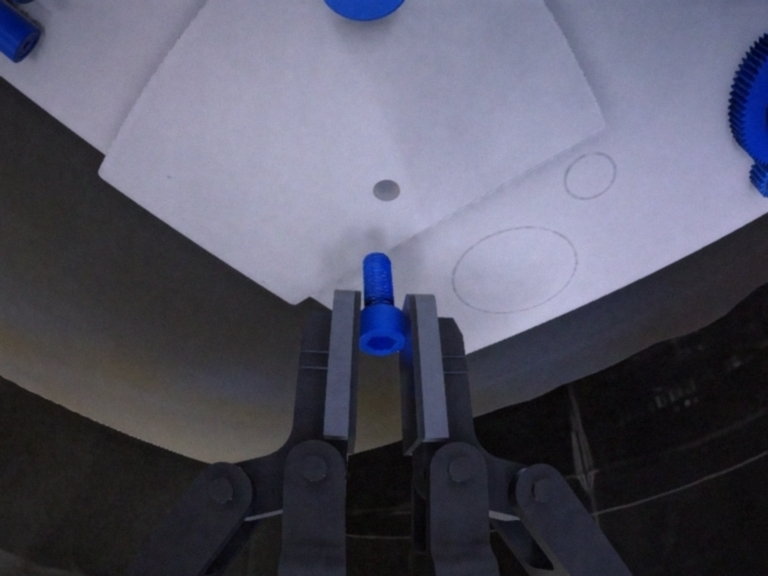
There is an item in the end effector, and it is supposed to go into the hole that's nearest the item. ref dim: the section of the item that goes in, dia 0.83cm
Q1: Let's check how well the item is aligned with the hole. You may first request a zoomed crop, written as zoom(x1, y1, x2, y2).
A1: zoom(250, 150, 480, 380)
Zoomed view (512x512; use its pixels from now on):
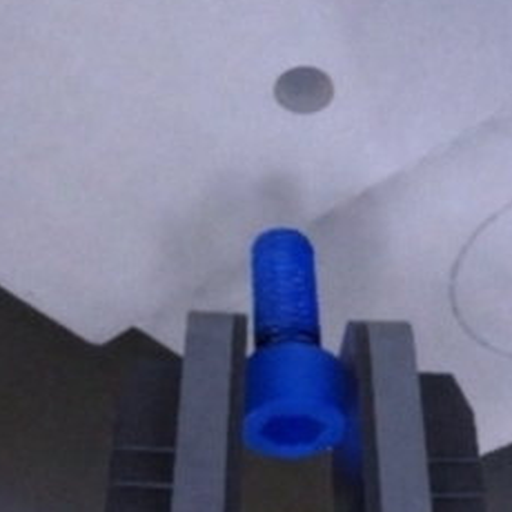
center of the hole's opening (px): (304, 91)
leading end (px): (282, 248)
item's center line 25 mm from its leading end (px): (292, 406)
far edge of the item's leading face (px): (282, 269)
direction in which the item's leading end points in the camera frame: [-0.06, -0.78, 0.62]
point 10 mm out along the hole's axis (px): (304, 132)
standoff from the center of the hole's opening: 27.5 mm
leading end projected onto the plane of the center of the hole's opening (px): (285, 120)

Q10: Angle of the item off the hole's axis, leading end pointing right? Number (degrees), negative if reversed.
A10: -4

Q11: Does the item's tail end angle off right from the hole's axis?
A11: yes

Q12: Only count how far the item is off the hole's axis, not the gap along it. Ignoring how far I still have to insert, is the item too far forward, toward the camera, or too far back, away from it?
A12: It's too far back.

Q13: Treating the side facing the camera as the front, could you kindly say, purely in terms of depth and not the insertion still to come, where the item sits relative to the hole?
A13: Behind it

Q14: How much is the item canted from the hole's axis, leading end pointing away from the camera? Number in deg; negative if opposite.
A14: -1

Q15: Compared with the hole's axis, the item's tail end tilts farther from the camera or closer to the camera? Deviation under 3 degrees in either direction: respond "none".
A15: none
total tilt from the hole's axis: 4 degrees
